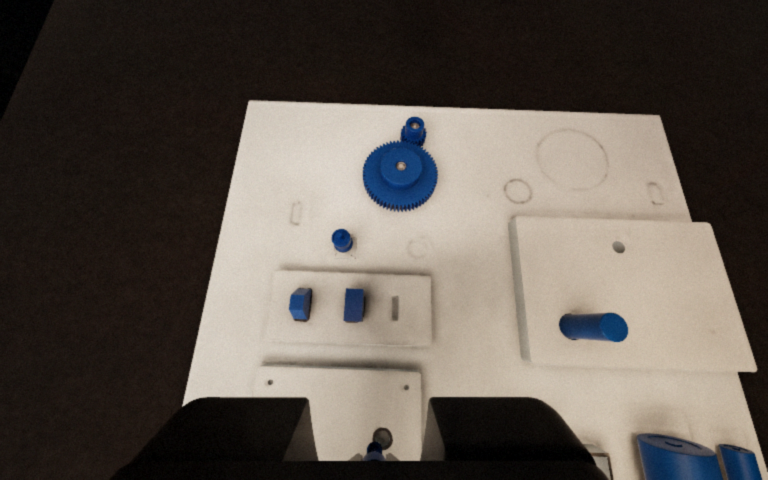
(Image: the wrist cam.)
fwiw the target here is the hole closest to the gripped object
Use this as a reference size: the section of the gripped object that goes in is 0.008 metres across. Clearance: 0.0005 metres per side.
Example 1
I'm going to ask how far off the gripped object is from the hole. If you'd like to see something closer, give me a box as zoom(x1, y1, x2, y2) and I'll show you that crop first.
zoom(310, 370, 410, 470)
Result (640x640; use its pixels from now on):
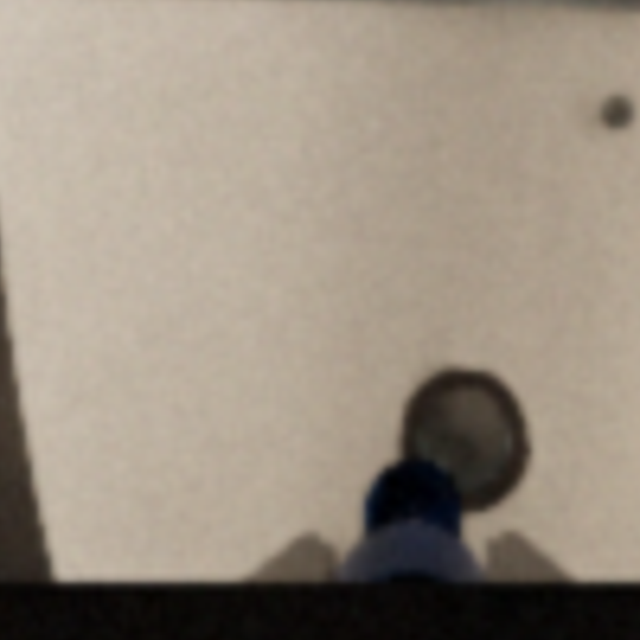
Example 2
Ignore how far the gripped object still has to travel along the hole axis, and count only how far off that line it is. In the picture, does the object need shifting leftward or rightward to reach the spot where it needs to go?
It needs shifting rightward.
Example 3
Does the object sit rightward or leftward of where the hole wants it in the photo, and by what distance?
Leftward, 4.5 mm
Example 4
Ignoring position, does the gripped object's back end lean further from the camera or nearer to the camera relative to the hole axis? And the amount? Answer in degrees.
further, 1°
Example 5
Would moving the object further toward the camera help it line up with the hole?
No
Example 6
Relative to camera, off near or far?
Near
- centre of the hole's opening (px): (464, 440)
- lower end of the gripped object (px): (412, 511)
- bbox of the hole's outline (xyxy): [418, 387, 509, 494]
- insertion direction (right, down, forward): [-0.01, 0.29, 0.96]
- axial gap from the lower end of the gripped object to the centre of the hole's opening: 31.6 mm
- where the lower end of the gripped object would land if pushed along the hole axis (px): (420, 372)
